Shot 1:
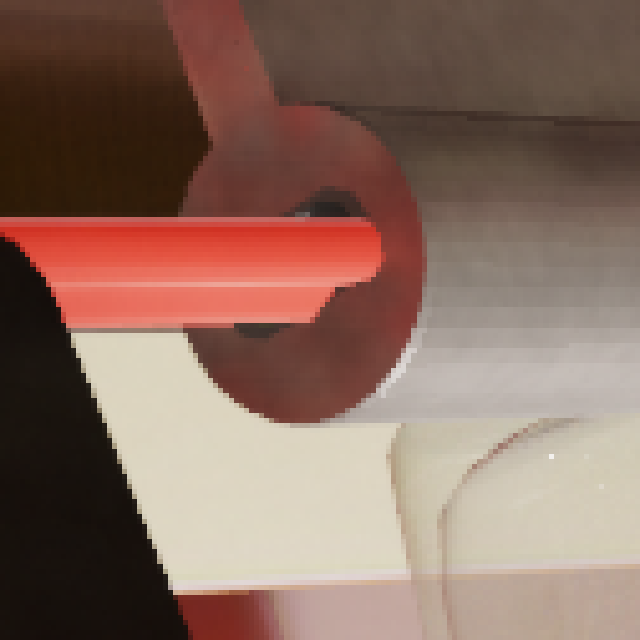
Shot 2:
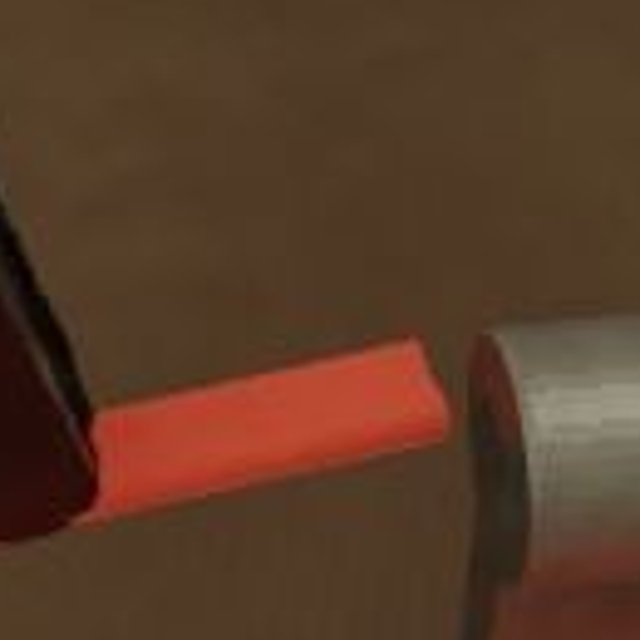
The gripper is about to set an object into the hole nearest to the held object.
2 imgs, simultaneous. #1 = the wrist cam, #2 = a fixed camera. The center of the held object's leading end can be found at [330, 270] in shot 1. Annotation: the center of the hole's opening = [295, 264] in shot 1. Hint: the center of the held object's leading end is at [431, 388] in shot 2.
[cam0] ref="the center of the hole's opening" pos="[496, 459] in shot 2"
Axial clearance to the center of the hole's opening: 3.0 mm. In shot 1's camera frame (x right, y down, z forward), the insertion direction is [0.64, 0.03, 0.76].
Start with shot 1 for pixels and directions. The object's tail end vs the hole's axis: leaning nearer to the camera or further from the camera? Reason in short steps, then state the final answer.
If it were straight, the object would be seen about 38° from end-on
It's seen about 46° from end-on
Its tail end leans 46 - 38 = 8° further from the camera, so its leading end points nearer to the camera
Answer: Further
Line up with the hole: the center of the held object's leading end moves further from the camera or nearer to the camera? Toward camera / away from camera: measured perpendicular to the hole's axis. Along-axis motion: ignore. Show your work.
Shot 1: leading end at [330, 270], hole at [295, 264]
Shot 2: leading end at [431, 388], hole at [496, 459]
Let g be the gap along the axis, d the offset away from shot 1's camera, and s the offset downward in shot 1
s ≈ 0.3 mm
In shot 1 it looks -1.5 mm out along the axis: 0.62 g + 0.78 d = -1.5
In shot 2 it looks 3.0 mm out along the axis: 0.98 g - 0.04 d - 0.2 s = 3.0
Solving: g = 2.9 mm, d = -4.3 mm
Answer: Further
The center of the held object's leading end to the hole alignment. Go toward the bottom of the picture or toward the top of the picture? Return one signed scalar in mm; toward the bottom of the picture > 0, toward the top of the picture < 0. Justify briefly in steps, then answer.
Leading end at [330, 270], hole at [295, 264]
Gap along the axis ≈ 3.0 mm
Pushed straight in, it lands at [374, 270]
Its miss has a component of 6.0 px toward the bottom of the picture
Scale that way ≈ 23.01 px/mm
Offset = 6.0 / 23.01 = 0.3 mm
Answer: -0.3
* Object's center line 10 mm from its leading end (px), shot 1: [153, 272]
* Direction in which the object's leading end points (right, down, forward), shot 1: [0.74, 0.02, 0.67]
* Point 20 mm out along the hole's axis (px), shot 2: [136, 493]
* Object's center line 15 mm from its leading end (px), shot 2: [169, 448]
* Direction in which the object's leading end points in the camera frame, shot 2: [0.97, -0.22, -0.02]
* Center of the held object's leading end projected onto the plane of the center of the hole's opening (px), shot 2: [485, 383]
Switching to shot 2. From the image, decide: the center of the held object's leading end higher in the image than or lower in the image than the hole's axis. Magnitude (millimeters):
Higher, 4.3 mm
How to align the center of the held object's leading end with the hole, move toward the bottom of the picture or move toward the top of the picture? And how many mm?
Down, 4.3 mm
